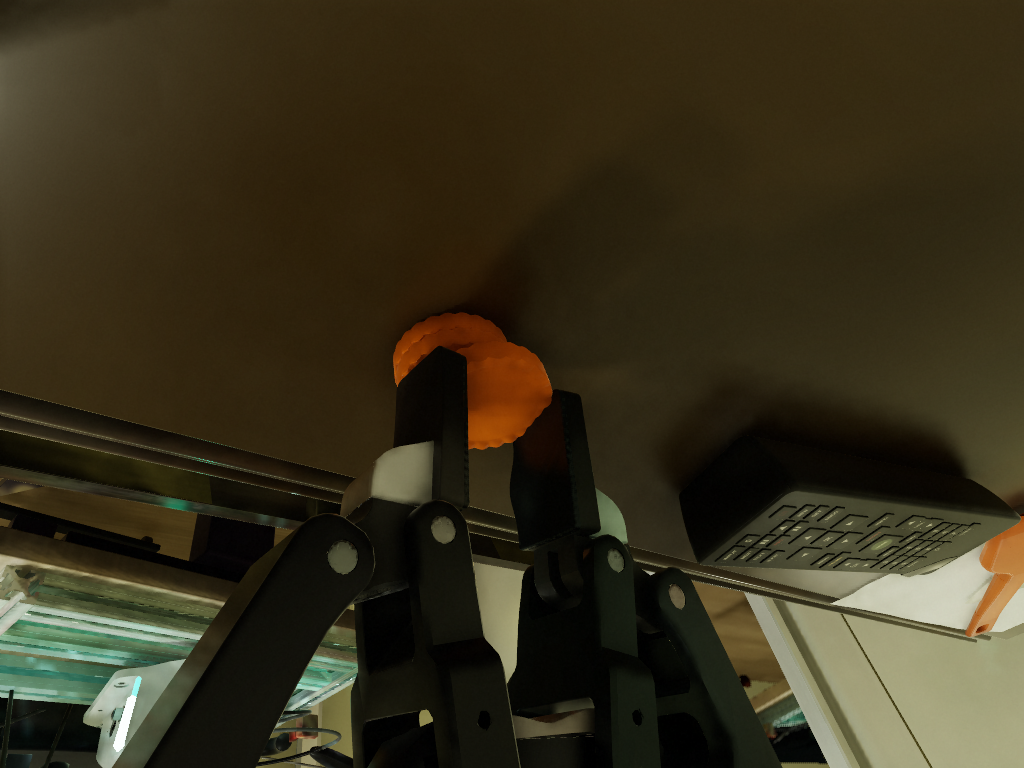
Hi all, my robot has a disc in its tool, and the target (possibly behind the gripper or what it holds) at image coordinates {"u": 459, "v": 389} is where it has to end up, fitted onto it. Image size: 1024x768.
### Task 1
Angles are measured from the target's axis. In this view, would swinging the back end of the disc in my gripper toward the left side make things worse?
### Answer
No

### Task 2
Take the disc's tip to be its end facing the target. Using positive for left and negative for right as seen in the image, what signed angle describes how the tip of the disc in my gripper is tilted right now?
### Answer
2°

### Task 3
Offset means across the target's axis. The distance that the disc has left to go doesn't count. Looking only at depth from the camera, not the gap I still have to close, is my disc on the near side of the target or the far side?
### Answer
It's on the near side.

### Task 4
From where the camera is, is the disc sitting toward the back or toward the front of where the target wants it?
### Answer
front

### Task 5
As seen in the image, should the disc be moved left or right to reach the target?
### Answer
Left

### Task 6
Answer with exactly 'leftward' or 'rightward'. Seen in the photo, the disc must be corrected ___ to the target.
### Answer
leftward

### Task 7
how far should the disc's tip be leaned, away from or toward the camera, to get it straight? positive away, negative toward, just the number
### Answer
-2°

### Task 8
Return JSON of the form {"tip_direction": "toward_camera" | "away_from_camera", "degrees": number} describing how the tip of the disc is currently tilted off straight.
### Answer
{"tip_direction": "away_from_camera", "degrees": 2}
